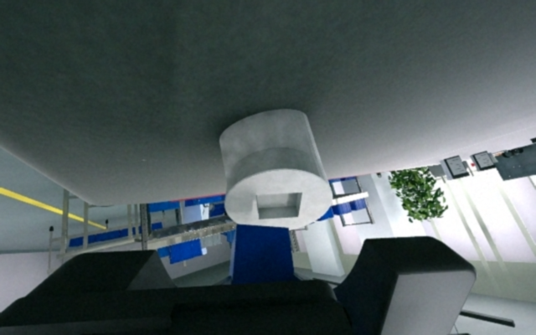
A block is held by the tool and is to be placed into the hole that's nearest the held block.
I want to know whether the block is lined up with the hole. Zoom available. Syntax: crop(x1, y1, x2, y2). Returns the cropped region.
crop(170, 145, 360, 335)
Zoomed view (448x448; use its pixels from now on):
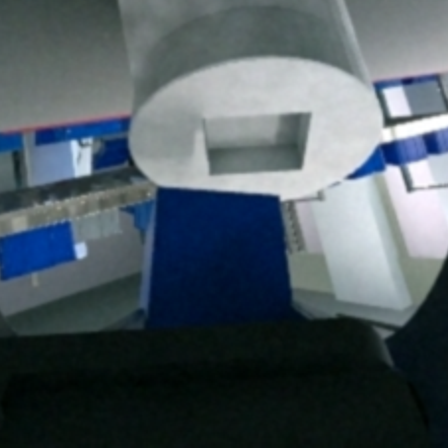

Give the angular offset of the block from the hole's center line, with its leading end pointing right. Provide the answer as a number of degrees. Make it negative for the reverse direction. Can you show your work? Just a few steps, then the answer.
Leading end at (208, 217)
30 mm back along its center line: (209, 303)
If it were straight, that would be at (210, 303)
The difference has a component of 1.0 px left
At about 2.95 px/mm, that's 1.0 / 2.95 = 0.3 mm
Its rear end leans asin(0.3 / 30) = 1° that way, so its leading end points right
Final answer: +1

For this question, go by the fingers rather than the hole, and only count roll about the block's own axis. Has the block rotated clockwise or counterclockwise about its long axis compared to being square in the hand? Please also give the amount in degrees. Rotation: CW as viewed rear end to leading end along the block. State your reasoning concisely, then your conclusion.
Across its leading end, its midline runs from (150, 214) to (263, 221)
Square in the fingers, that would run from (150, 219) to (265, 216)
So it's rolled about 12° clockwise
Final answer: 12° clockwise

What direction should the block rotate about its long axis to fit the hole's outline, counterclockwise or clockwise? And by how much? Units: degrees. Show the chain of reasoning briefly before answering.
Across its leading end, its midline runs from (150, 214) to (263, 221)
Matched to the hole, that would run from (151, 220) to (265, 215)
So it's rolled about 14° clockwise
Final answer: 14° counterclockwise

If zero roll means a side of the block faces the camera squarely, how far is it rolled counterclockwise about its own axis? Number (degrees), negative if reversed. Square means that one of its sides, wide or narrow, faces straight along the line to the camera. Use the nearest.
-11
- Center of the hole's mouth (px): (256, 146)
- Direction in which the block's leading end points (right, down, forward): [-0.04, -0.71, 0.70]
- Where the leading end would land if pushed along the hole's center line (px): (207, 145)
